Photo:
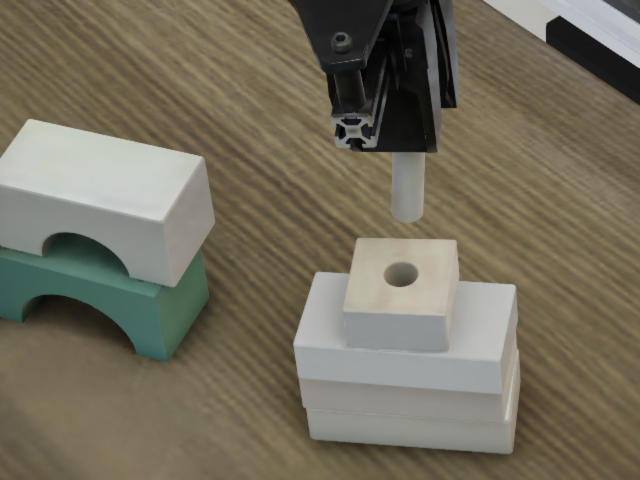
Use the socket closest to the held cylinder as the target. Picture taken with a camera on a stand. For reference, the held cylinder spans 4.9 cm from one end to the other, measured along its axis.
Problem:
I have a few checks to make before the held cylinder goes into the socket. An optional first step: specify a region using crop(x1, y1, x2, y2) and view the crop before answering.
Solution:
crop(280, 120, 530, 370)
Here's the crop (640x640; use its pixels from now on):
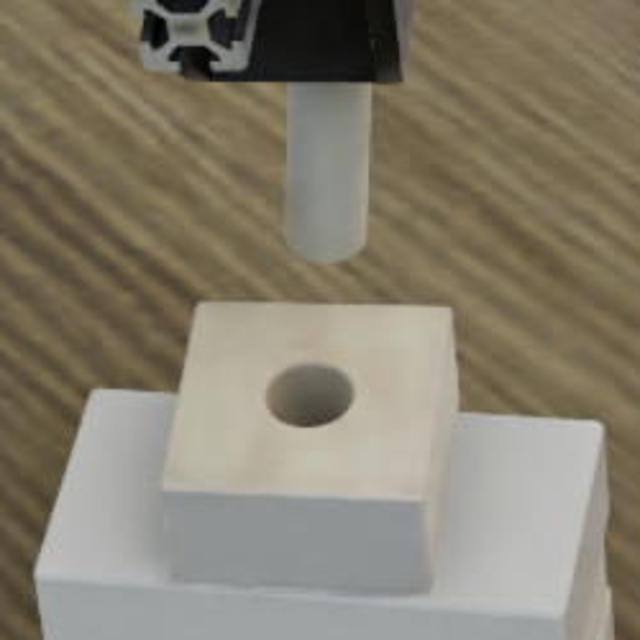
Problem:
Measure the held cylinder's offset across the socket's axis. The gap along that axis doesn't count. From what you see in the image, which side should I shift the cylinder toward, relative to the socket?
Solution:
The left
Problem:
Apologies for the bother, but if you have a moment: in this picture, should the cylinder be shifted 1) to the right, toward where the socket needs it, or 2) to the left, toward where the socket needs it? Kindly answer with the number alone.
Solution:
2
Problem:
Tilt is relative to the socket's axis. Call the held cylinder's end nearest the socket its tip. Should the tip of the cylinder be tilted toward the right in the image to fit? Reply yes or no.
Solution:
yes
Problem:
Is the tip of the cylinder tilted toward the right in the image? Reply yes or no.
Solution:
no
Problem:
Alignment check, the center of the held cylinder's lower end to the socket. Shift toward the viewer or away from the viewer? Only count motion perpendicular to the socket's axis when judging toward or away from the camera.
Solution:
Away
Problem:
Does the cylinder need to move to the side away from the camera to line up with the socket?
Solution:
Yes
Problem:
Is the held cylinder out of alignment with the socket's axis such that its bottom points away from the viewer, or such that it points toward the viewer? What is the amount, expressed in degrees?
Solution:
Away, 1 deg
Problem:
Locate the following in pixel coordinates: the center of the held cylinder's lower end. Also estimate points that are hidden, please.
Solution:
(325, 235)
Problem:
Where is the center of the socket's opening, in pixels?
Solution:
(309, 394)
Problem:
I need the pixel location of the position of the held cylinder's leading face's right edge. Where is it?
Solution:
(366, 233)
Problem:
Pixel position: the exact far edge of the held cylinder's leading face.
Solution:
(322, 206)
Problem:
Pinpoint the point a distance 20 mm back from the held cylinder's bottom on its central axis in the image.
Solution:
(329, 100)
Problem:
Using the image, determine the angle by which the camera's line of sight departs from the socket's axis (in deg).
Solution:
45 deg
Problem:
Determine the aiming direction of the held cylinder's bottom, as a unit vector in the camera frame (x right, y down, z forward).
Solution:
[0.01, 0.70, 0.71]
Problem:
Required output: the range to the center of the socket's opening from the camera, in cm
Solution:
71.4 cm
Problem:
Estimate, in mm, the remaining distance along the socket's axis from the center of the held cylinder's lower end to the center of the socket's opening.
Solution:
25 mm
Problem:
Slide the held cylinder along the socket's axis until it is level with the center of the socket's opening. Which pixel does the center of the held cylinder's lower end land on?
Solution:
(341, 401)
